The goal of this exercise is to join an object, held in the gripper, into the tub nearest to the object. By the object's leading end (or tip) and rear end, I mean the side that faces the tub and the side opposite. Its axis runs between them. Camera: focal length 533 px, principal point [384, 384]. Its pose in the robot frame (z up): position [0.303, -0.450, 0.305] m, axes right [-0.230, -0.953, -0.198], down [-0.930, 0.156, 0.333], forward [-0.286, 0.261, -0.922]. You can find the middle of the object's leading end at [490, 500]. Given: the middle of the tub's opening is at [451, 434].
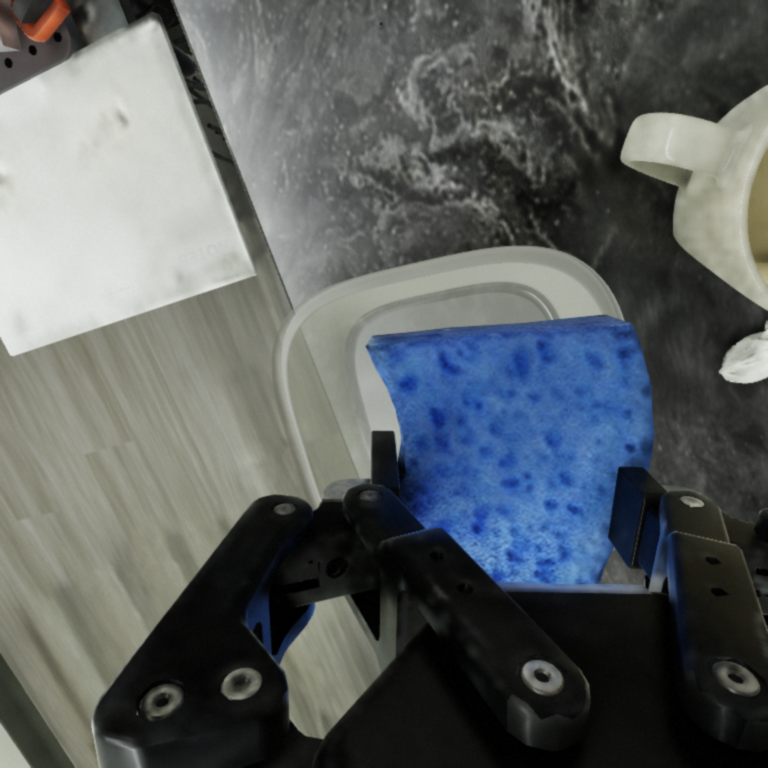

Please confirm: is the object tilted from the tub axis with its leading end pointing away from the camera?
yes
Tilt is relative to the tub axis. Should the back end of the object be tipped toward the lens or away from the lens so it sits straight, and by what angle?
Away from the lens, 4.6°
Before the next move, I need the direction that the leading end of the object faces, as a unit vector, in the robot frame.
[-0.03, 0.19, -0.98]
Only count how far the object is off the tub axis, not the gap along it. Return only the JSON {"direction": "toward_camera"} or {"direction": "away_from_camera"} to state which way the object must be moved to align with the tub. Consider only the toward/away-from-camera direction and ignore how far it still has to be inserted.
{"direction": "away_from_camera"}
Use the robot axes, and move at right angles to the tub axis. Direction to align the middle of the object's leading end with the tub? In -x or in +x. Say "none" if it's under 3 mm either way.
-x
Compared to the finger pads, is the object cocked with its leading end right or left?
right
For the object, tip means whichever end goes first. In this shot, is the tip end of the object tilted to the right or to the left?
It's tilted to the left.
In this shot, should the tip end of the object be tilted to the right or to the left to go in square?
It should be tilted to the right.
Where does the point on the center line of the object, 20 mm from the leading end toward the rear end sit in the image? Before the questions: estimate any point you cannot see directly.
[501, 534]
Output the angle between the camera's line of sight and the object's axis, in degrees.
29.6 degrees
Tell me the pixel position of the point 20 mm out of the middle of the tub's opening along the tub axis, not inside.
[448, 451]
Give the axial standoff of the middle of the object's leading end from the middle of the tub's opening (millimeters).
97.4 mm
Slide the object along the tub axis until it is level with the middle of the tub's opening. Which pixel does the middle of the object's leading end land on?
[492, 394]
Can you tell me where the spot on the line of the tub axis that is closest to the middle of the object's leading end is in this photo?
[428, 553]
